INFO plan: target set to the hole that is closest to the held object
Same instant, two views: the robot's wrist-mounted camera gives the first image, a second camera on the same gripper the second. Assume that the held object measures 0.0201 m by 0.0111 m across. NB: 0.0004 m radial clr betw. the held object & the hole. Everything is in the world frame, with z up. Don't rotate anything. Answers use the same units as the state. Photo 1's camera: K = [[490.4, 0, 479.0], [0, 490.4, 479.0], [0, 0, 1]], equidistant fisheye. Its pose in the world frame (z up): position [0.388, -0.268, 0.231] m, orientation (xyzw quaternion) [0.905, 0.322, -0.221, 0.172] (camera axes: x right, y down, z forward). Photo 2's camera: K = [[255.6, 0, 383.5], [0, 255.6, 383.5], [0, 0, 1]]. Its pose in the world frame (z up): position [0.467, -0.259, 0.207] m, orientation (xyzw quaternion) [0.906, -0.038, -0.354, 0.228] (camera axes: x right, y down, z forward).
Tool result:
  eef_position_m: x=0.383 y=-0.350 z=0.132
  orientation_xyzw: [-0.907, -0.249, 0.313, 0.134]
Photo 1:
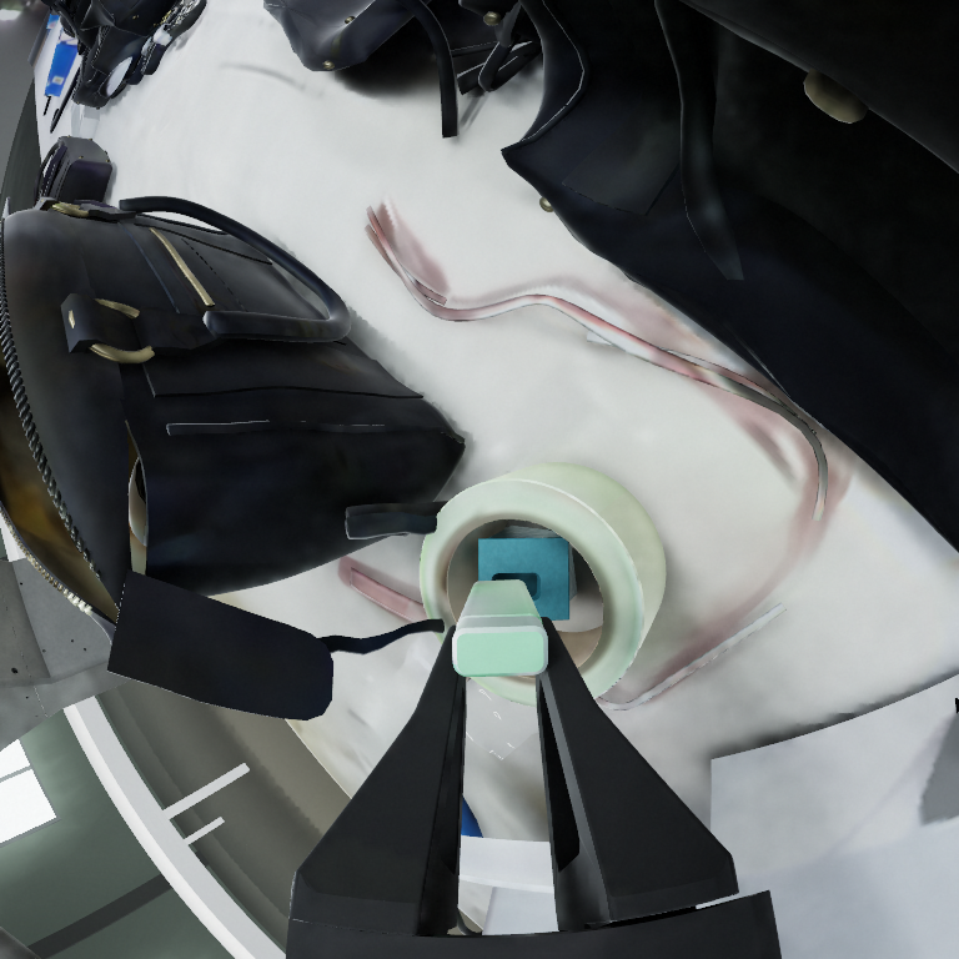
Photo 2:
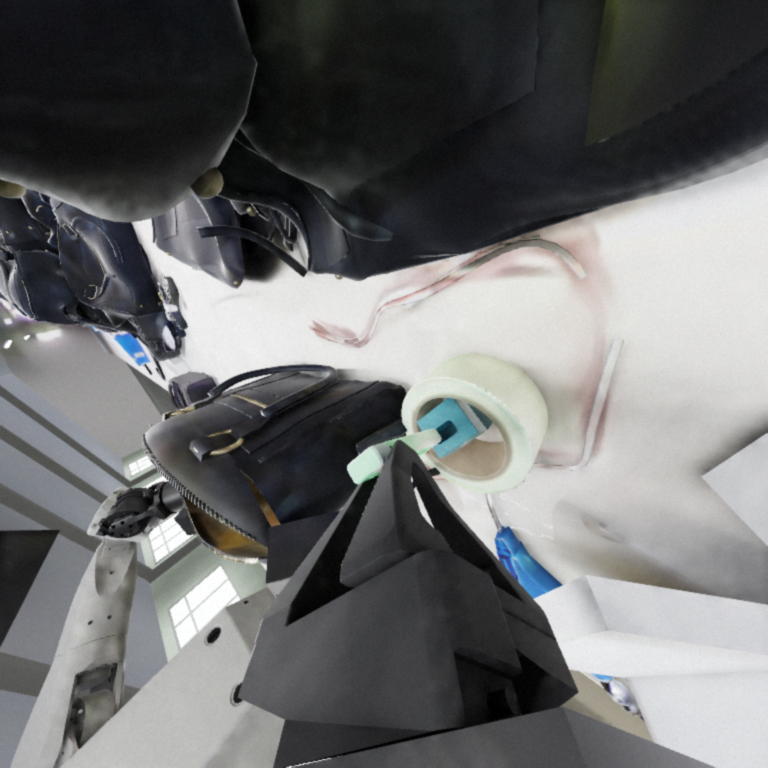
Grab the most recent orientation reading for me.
[-0.907, -0.249, 0.313, 0.134]

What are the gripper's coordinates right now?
x=0.383 y=-0.350 z=0.132

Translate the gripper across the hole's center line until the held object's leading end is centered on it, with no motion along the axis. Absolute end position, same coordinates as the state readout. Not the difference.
x=0.387 y=-0.345 z=0.128

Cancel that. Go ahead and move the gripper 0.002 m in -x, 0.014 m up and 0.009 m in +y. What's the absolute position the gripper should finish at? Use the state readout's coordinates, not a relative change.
x=0.381 y=-0.341 z=0.146
